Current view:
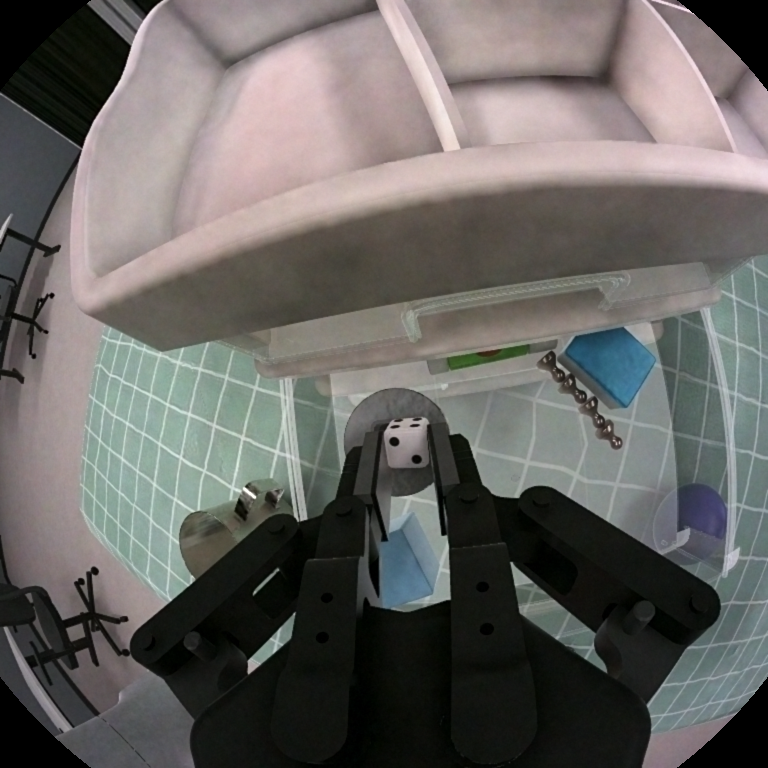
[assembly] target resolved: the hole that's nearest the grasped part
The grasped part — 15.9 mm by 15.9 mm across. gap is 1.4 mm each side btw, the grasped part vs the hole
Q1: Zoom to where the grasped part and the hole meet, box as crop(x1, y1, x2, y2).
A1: crop(330, 380, 470, 520)
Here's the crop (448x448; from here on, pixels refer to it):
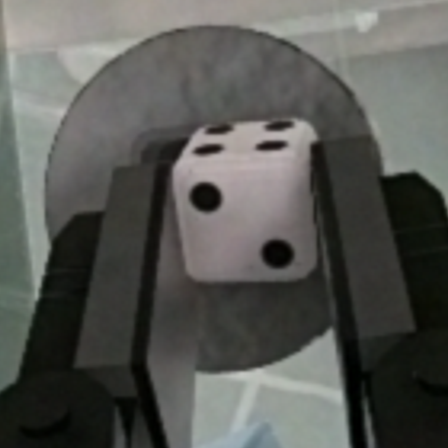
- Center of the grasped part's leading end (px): [261, 176]
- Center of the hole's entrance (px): [208, 200]
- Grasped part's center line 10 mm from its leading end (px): [249, 206]
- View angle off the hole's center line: 12 degrees
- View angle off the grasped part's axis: 22 degrees
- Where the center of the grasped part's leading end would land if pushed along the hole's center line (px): [275, 175]
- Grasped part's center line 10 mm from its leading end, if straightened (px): [247, 177]

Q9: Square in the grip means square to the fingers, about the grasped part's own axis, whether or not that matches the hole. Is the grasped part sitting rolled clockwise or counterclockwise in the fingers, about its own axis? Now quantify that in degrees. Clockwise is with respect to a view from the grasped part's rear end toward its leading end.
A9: 1 degree clockwise

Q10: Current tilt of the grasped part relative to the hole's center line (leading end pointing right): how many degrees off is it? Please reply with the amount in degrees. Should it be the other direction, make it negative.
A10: -1

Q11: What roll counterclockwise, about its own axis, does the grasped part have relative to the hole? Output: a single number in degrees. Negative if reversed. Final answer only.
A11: -2

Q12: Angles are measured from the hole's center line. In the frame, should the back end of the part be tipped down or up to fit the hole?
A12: up

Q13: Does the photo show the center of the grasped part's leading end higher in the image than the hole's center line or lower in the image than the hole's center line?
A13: Higher

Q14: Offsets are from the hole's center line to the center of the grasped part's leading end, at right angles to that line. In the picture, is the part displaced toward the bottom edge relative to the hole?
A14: No
